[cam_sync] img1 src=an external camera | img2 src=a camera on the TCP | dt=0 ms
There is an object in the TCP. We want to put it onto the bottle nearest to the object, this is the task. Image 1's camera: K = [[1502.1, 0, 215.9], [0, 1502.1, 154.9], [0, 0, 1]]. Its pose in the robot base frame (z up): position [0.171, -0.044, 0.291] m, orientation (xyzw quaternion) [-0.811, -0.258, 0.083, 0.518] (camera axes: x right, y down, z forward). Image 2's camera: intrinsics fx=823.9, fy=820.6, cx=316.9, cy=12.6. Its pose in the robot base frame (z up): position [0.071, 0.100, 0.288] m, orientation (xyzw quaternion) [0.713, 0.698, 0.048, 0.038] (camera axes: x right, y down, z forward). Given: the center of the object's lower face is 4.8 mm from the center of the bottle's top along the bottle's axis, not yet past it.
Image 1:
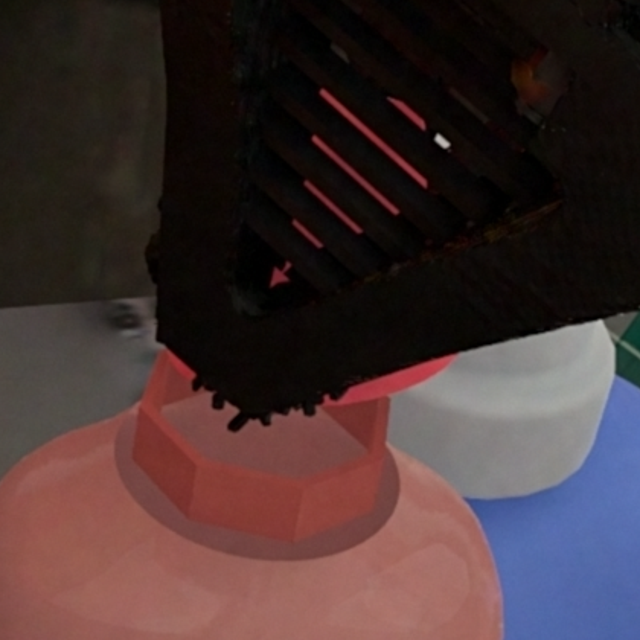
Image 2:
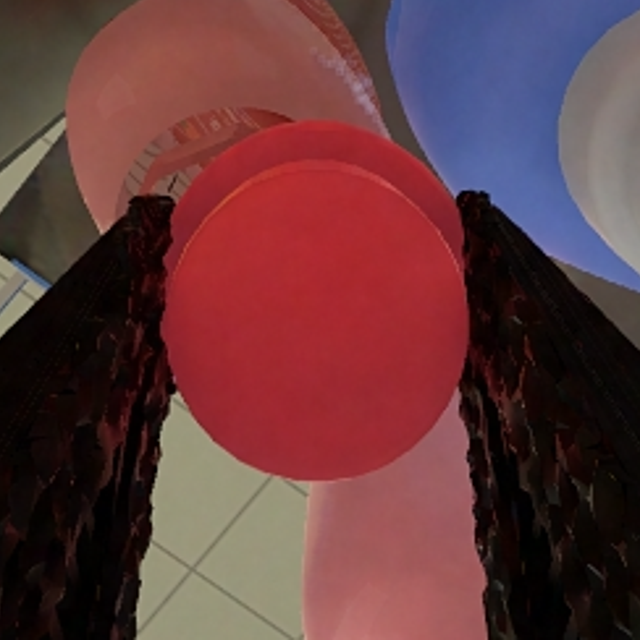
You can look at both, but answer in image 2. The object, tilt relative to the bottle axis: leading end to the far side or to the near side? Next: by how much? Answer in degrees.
far side, 14 deg
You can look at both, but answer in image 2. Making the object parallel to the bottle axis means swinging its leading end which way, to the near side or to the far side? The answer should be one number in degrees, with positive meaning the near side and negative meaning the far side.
14
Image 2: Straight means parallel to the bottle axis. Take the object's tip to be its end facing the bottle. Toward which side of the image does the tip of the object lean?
Right
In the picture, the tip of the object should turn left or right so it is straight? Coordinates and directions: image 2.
left
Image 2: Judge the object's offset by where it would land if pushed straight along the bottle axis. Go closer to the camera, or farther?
Farther.
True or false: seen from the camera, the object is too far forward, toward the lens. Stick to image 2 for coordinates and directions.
True
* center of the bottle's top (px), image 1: (267, 402)
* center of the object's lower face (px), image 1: (315, 331)
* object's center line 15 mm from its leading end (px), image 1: (308, 217)
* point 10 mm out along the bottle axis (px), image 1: (280, 331)
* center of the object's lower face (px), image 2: (315, 268)
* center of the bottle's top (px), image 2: (233, 253)
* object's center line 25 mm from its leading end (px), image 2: (317, 319)
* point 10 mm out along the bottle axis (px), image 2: (226, 289)
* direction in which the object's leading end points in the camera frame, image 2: [-0.01, 0.12, 0.99]
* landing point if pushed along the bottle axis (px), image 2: (315, 252)
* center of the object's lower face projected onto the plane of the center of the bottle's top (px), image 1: (308, 363)
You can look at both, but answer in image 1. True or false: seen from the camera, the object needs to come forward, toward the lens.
True
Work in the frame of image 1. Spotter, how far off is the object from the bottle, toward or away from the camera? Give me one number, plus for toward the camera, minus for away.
-9.7 mm
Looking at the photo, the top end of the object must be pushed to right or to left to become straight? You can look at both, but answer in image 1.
right
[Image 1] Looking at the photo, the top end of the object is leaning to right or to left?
left
